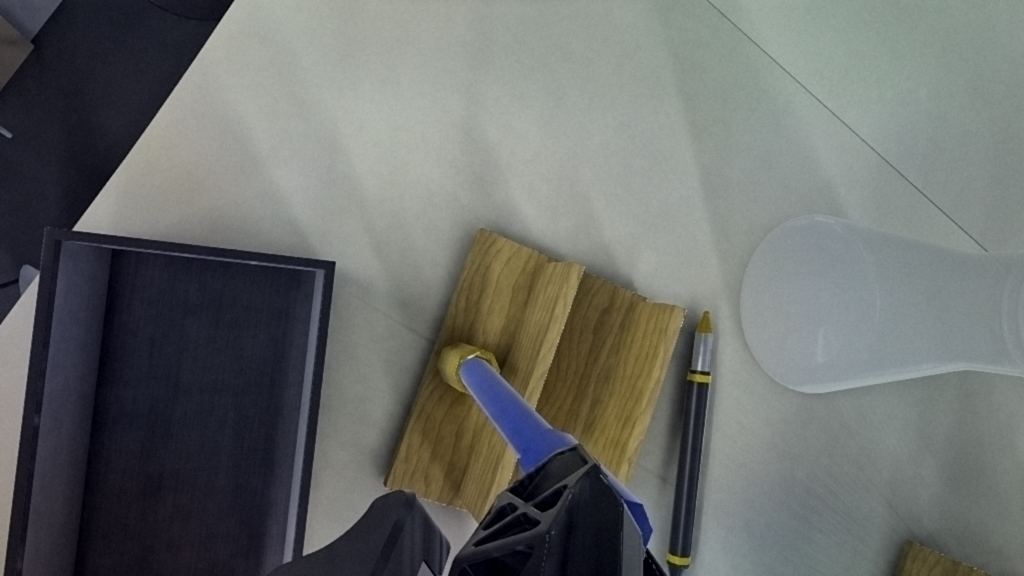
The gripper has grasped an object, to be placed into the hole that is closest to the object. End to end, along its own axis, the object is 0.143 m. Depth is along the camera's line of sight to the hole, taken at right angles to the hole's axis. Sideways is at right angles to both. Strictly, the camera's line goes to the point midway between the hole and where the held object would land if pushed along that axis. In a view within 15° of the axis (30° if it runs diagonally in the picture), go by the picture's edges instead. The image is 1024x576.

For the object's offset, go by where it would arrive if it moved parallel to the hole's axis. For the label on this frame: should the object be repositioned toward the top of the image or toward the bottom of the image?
Bottom
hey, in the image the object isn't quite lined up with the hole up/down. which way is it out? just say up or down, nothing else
up
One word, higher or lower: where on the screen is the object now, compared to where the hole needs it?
higher
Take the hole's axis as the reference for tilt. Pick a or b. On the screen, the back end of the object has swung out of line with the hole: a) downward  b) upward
a
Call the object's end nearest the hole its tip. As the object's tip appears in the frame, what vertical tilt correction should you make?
Tip tilted down
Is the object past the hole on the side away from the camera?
No
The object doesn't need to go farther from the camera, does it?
Yes, it does.
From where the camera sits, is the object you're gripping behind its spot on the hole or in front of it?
In front
